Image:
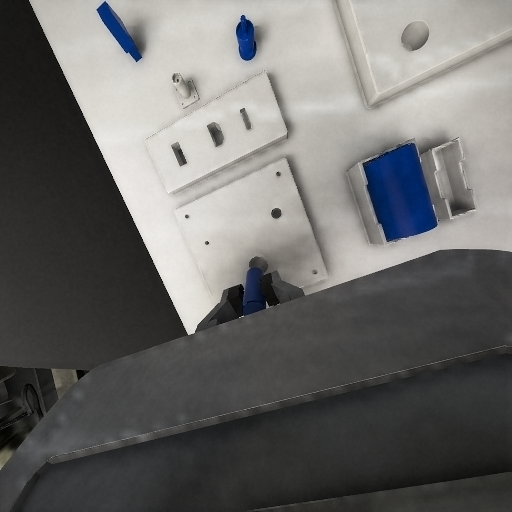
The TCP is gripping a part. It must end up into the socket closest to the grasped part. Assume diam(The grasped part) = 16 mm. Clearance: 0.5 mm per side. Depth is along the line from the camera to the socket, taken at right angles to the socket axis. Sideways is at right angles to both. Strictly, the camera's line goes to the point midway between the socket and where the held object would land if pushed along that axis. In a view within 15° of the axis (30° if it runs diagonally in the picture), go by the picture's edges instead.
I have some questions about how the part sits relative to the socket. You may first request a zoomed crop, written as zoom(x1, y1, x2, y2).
zoom(200, 240, 300, 340)
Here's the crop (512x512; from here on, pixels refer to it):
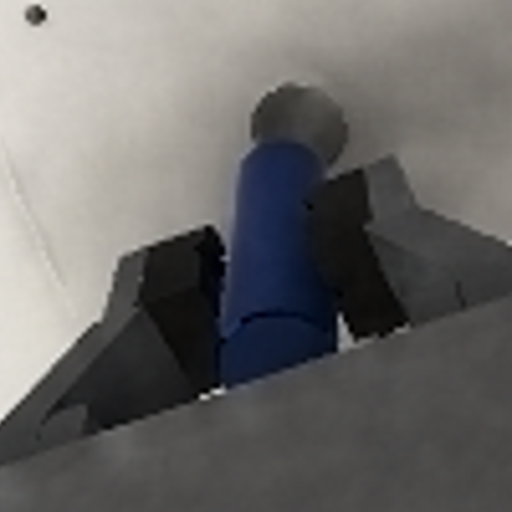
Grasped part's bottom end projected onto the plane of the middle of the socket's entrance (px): (283,175)
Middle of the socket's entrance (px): (298,131)
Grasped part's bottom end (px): (282,179)
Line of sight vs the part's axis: 28°

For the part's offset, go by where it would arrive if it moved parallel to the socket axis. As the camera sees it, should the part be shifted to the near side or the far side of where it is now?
the near side

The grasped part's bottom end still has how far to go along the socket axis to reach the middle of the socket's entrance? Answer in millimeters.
Unclear when looking along the axis: roughly 0 to 16 mm. A look from the side would help.

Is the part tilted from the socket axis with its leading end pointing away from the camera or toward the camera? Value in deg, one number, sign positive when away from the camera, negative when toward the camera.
-9

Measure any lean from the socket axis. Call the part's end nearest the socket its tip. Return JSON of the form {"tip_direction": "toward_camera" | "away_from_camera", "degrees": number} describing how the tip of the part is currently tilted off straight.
{"tip_direction": "toward_camera", "degrees": 9}
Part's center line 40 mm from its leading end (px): (278,319)
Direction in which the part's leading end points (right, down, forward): [0.01, -0.37, 0.93]

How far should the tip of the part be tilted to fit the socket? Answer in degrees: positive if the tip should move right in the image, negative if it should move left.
+11°
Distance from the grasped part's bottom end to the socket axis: 9 mm
